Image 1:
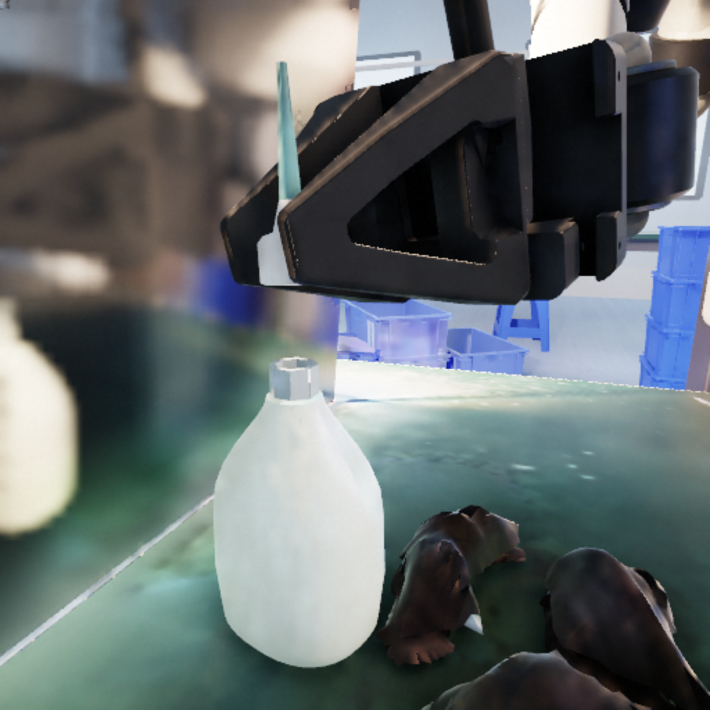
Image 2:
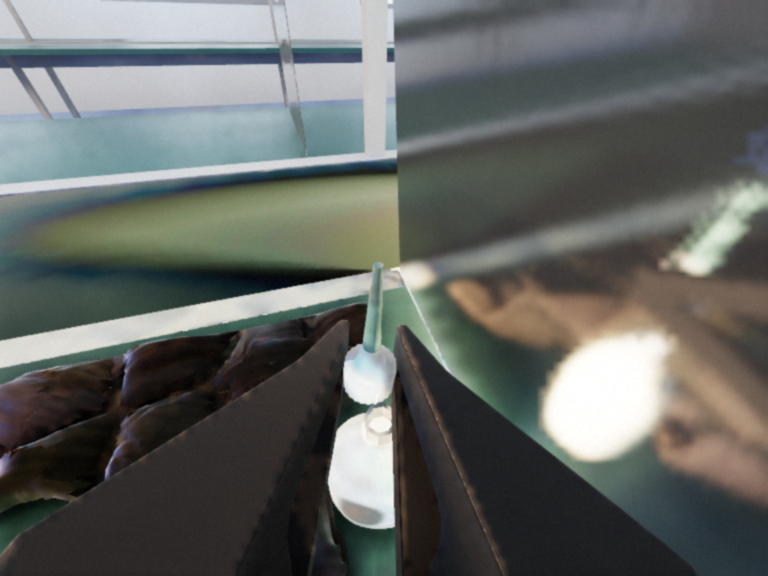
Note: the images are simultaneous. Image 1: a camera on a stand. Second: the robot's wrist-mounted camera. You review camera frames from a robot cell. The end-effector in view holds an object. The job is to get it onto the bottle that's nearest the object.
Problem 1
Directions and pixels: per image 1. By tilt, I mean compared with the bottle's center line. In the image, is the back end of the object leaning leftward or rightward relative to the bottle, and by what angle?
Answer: Leftward, 2°
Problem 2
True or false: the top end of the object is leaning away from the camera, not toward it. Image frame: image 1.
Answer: True
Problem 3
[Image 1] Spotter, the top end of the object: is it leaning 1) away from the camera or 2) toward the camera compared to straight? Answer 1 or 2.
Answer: 1
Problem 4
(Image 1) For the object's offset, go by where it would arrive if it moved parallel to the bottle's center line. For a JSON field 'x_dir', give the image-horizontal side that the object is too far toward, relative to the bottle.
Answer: right
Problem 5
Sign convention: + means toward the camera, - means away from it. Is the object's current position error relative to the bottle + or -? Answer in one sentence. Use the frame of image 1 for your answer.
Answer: The error is +.
